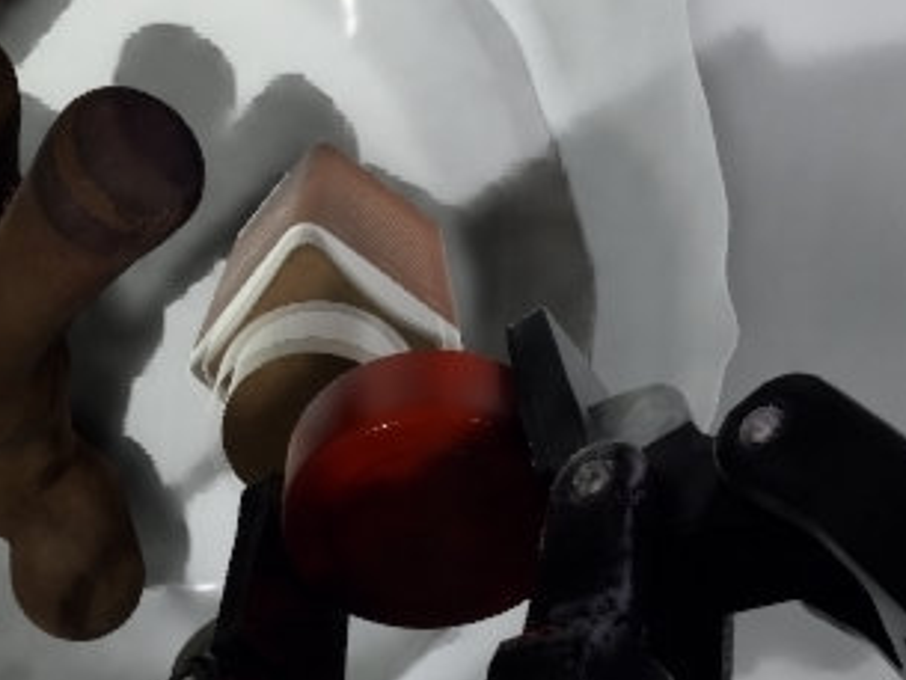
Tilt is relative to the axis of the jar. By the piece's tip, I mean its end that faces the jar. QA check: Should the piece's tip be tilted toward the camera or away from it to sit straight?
The tip should be tilted 6° away from the camera.
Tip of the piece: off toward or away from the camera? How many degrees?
Toward, 6°
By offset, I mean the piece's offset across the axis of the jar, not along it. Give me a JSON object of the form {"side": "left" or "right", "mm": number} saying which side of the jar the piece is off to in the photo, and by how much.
{"side": "right", "mm": 19}
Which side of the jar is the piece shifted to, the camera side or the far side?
The camera side, 4 mm.
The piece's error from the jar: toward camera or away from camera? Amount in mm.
Toward camera, 4 mm.
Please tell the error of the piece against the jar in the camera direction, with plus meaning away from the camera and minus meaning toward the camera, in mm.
-4 mm
